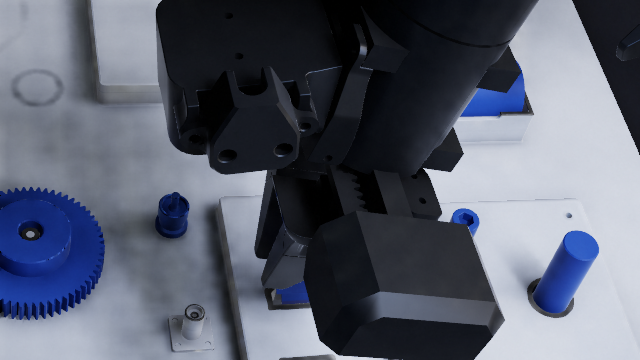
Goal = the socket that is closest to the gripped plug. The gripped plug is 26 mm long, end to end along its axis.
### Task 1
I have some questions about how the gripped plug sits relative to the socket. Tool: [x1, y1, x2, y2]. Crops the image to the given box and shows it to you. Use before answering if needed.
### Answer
[250, 240, 360, 350]
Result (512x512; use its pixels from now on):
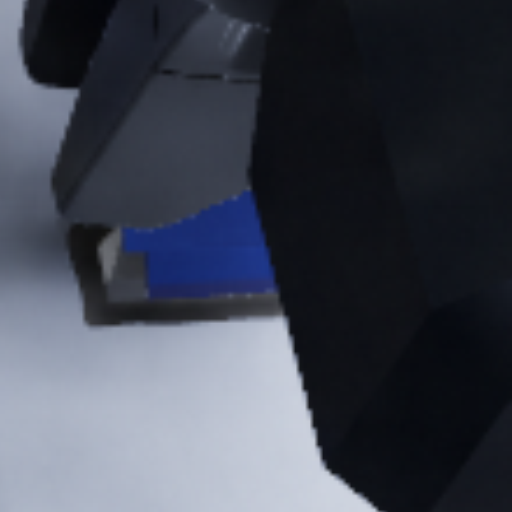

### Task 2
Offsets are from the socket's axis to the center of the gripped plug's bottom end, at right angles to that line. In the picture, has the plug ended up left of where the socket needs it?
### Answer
No

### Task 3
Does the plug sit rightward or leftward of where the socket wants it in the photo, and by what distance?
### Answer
Rightward, 3.4 mm

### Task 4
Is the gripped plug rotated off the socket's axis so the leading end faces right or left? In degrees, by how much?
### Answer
right, 9.7 degrees

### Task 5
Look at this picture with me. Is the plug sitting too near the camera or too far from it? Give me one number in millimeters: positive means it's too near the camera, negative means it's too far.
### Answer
+1.7 mm
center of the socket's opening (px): [197, 251]
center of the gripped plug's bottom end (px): [234, 258]
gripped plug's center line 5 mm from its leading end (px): [234, 226]
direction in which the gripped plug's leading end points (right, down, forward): [-0.01, 0.65, 0.76]
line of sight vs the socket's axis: 35.7 degrees
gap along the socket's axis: 2.9 mm
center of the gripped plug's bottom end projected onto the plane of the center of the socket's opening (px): [229, 276]
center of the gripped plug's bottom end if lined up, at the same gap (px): [203, 233]
